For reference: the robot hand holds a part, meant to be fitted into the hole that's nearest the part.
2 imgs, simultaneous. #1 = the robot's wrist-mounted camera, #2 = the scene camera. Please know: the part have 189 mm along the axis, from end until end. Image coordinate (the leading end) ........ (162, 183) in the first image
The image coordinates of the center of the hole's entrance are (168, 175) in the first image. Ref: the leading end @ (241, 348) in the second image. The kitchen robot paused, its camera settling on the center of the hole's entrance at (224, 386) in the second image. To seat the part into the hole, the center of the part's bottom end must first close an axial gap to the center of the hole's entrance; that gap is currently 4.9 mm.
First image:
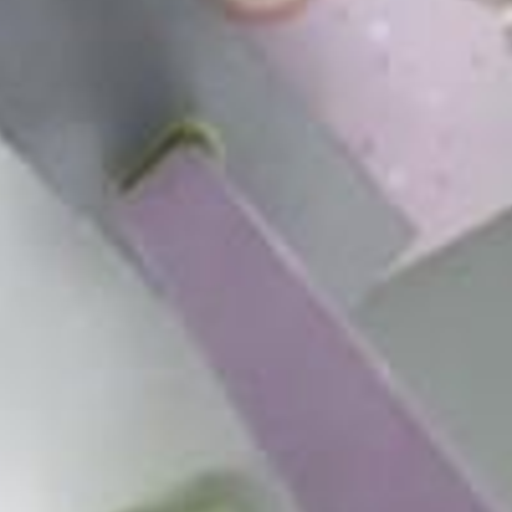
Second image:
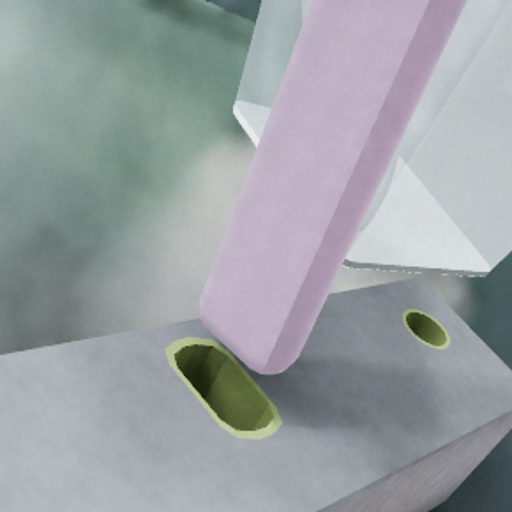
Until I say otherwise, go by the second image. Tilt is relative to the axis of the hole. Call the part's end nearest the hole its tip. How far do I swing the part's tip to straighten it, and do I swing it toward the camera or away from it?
5°, away from the camera

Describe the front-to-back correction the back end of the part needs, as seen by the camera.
Leaning toward the camera

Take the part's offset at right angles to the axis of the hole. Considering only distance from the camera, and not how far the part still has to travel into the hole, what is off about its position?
It is too far from the camera
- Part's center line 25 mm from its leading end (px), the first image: (207, 248)
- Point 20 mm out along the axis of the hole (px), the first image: (220, 212)
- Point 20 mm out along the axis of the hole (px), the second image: (288, 272)
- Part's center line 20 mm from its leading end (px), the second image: (296, 215)
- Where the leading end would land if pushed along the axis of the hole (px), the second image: (227, 373)
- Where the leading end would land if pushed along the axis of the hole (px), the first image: (150, 175)

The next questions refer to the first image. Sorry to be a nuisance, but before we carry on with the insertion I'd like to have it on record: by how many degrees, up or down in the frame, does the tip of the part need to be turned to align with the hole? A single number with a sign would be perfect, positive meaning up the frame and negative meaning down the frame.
-4°
